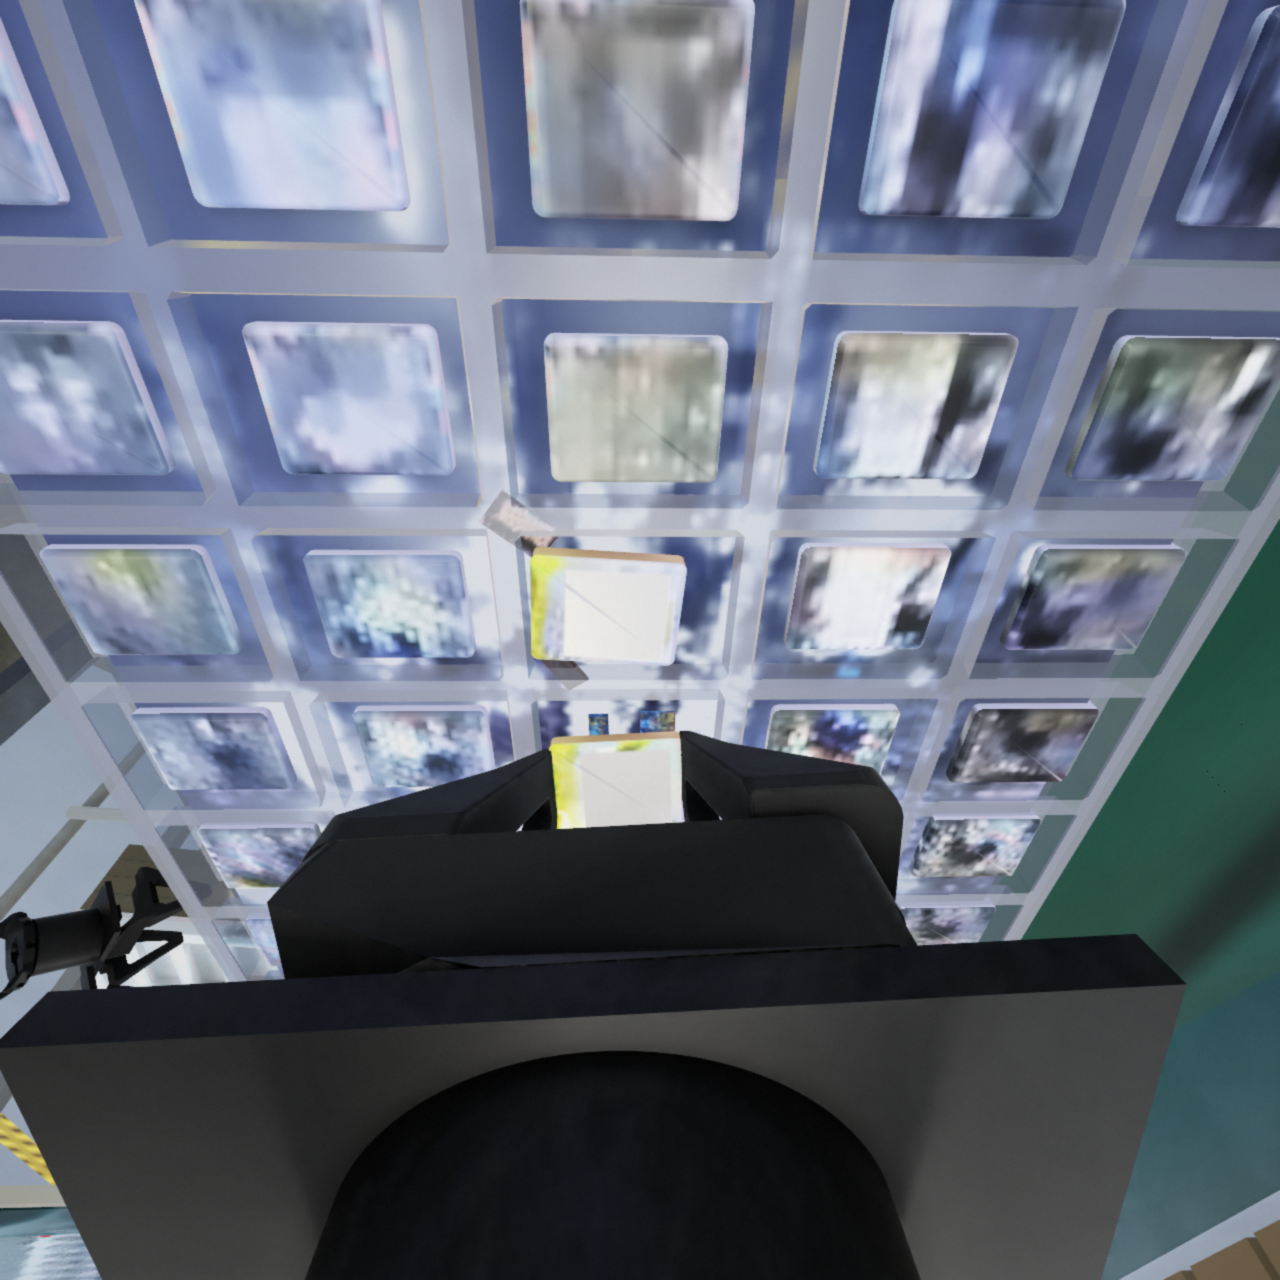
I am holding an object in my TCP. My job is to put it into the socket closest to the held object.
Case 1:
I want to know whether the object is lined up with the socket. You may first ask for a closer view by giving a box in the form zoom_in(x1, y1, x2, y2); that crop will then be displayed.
zoom_in(430, 600, 780, 950)
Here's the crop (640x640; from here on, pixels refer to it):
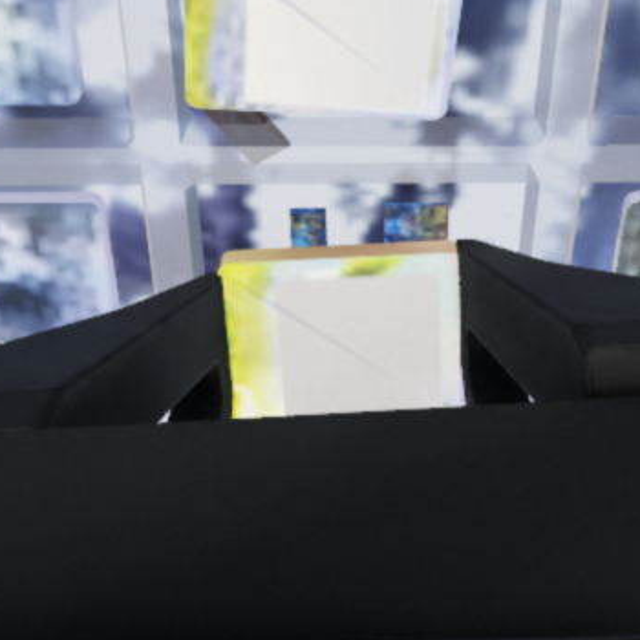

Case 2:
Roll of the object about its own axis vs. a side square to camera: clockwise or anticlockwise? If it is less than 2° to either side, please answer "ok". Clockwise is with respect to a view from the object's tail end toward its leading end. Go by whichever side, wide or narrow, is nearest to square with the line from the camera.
anticlockwise

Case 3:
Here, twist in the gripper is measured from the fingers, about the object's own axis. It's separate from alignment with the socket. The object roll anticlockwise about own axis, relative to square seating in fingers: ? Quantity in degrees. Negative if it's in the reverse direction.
0

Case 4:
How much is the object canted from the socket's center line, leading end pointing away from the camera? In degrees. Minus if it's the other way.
16

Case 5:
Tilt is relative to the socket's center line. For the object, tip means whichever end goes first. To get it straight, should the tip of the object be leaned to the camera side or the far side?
Lean it 16° to the camera side.

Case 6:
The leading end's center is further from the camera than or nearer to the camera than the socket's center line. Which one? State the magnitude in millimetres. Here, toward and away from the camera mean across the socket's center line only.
further, 4 mm

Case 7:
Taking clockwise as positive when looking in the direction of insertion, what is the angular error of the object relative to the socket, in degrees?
-3°

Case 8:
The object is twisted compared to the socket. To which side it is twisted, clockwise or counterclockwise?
Counterclockwise
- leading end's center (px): (344, 328)
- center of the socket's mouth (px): (362, 285)
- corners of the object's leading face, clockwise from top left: (219, 248), (460, 236), (463, 404), (234, 415)
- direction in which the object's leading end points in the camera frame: [-0.03, -0.32, 0.95]
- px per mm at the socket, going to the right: 7.2
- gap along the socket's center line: 4 mm
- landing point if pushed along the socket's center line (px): (344, 305)
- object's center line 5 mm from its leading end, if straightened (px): (344, 355)
